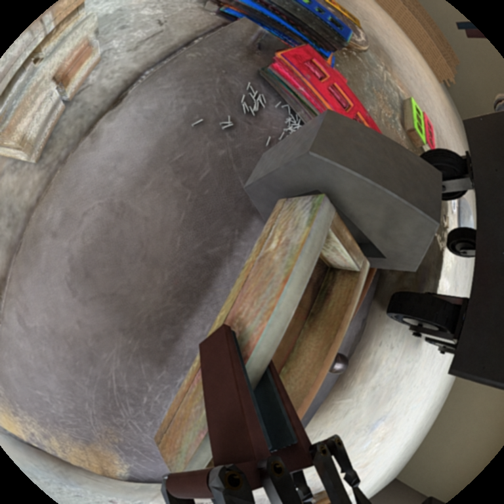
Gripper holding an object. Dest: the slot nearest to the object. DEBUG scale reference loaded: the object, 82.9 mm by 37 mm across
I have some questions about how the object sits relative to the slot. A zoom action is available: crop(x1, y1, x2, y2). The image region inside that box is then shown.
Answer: crop(190, 140, 460, 410)
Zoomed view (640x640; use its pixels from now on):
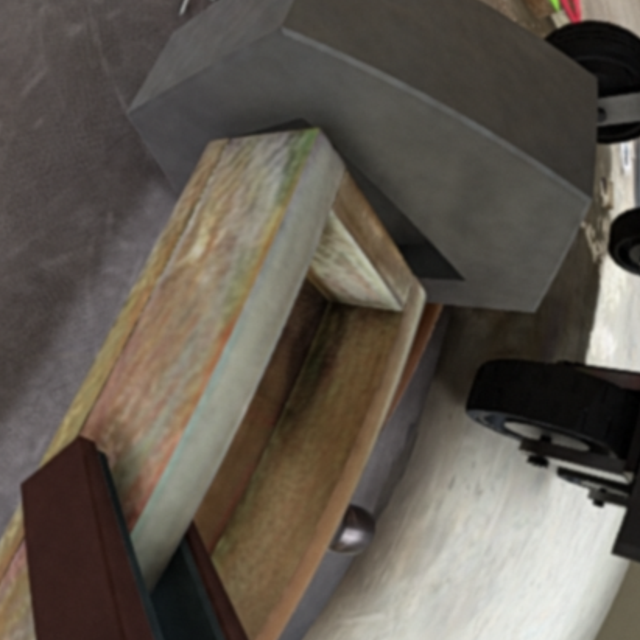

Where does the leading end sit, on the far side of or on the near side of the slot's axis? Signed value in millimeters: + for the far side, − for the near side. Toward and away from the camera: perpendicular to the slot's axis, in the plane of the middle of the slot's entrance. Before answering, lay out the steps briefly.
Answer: Leading end at (333,224), slot at (349,214)
Gap along the axis ≈ 7.2 mm
Pushed straight in, it lands at (340,204)
Its miss has a component of 6.7 px to the near side
Scale that way ≈ 1.34 px/mm
Offset = 6.7 / 1.34 = 5.0 mm
Final answer: -5.0

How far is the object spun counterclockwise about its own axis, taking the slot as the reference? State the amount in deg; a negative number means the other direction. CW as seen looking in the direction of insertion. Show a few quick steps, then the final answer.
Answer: Across its leading end, its midline runs from (285,223) to (387,226)
Matched to the slot, that would run from (292,229) to (381,218)
So it's rolled about 12° clockwise
Final answer: -12

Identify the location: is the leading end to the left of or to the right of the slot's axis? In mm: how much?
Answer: 3.7 mm left

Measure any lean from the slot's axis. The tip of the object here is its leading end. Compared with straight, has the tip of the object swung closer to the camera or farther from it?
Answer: farther

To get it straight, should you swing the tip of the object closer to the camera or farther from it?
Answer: closer

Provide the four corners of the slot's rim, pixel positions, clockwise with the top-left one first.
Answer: (211,145), (302,117), (466,280), (376,275)

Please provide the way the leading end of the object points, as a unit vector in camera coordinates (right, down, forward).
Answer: [0.45, -0.86, 0.25]

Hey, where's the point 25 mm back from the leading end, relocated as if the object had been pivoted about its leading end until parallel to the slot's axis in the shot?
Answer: (303,299)
